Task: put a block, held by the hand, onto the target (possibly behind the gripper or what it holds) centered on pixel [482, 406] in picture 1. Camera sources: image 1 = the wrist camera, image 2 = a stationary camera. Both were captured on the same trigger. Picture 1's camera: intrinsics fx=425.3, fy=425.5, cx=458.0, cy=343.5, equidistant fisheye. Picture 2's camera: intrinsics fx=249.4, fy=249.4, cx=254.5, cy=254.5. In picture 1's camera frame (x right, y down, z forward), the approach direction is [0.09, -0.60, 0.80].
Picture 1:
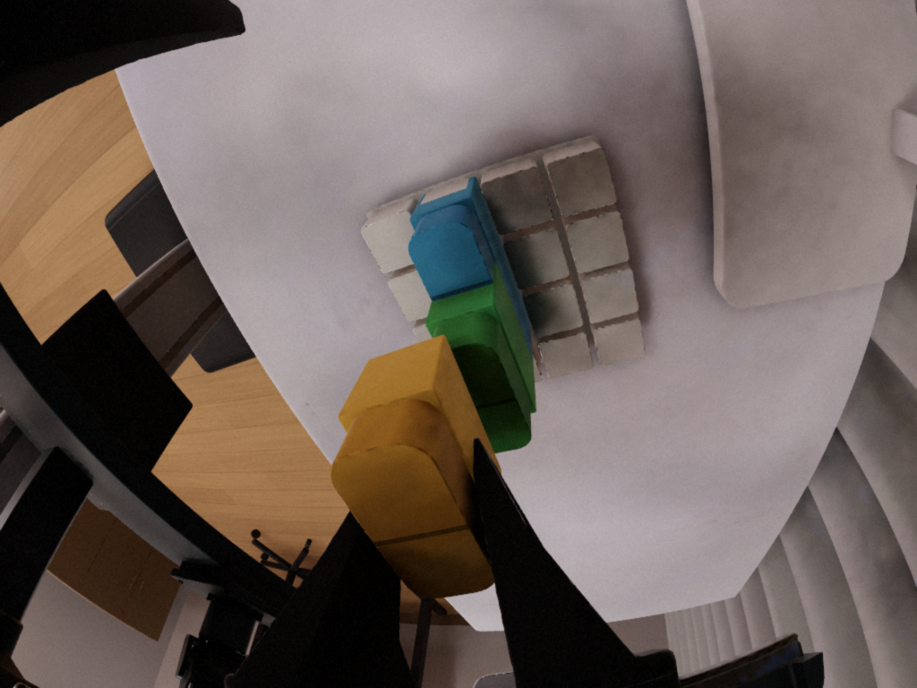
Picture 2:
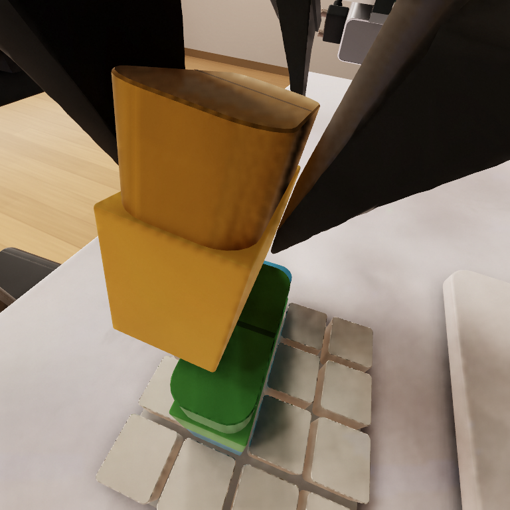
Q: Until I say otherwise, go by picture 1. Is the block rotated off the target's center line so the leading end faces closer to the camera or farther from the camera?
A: farther
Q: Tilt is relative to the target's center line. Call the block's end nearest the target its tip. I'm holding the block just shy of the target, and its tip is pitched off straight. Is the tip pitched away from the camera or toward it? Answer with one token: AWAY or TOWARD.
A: AWAY
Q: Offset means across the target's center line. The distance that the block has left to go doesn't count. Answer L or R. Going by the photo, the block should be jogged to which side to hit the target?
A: R
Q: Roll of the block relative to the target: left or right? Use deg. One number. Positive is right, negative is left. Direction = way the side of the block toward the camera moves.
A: 0
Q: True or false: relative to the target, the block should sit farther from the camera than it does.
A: True
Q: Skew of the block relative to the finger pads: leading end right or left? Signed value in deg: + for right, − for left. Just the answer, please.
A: -1
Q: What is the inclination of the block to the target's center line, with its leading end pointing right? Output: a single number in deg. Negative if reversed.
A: -1
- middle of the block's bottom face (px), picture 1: [438, 419]
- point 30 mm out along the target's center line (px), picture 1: [477, 468]
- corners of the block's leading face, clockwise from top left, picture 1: [367, 360], [444, 333], [501, 470], [433, 487]
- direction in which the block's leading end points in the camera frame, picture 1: [0.05, -0.38, 0.92]
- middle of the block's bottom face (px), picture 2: [211, 276]
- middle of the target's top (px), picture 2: [239, 323]
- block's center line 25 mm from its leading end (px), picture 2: [224, 217]
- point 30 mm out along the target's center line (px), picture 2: [241, 273]
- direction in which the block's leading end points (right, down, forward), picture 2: [-0.25, 0.75, 0.62]
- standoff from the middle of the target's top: 10.8 mm
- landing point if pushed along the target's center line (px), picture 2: [213, 292]
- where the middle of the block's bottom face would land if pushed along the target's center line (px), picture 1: [441, 399]
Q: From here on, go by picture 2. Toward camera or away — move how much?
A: 13.2 mm toward the camera.
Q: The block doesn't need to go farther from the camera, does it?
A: No, it doesn't.
